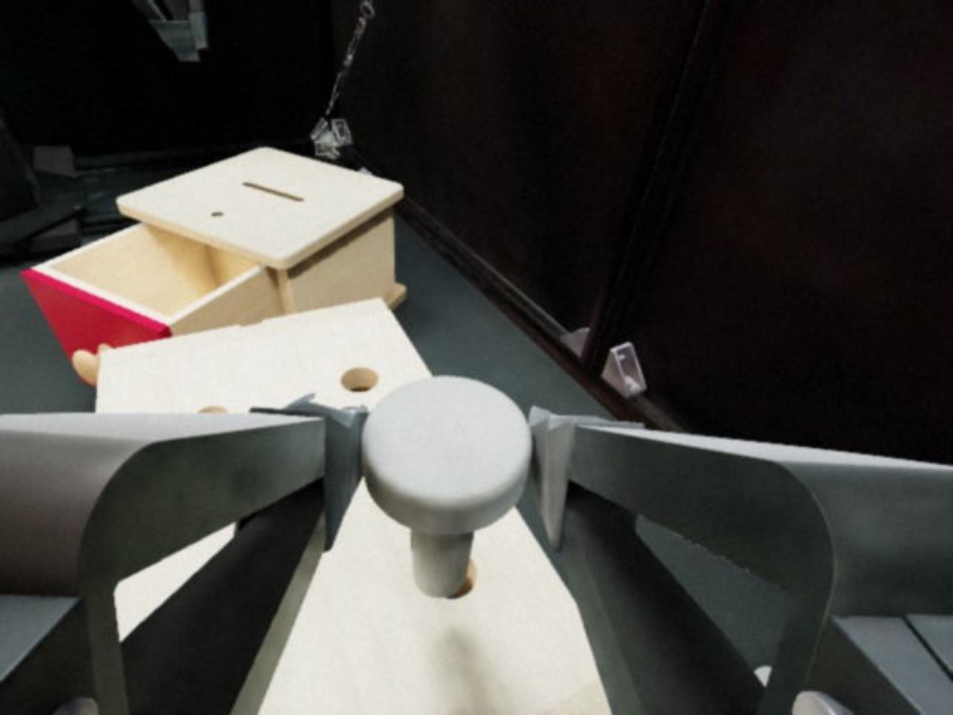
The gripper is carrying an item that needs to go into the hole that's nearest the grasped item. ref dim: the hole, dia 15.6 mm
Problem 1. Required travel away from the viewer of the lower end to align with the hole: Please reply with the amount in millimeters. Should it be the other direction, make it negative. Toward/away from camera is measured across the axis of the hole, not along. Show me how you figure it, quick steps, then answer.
Lower end at [440, 571], hole at [451, 573]
Gap along the axis ≈ 21.0 mm
Pushed straight in, it lands at [436, 607]
Its miss has a component of 35.0 px toward the viewer
Scale that way ≈ 3.33 px/mm
Offset = 35.0 / 3.33 = 10.5 mm
Answer: 10.5

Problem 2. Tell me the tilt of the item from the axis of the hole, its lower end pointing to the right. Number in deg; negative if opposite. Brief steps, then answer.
Lower end at [440, 571]
50 mm back along its center line: [447, 446]
If it were straight, that would be at [451, 449]
The difference has a component of 4.0 px to the left
At about 4.96 px/mm, that's 4.0 / 4.96 = 0.8 mm
Its tail end leans asin(0.8 / 50) = 1° that way, so its lower end points to the right
Answer: 1
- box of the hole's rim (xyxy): [426, 549, 476, 598]
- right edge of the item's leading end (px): [467, 574]
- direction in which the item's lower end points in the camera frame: [-0.08, 0.77, 0.63]
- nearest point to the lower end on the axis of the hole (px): [456, 536]
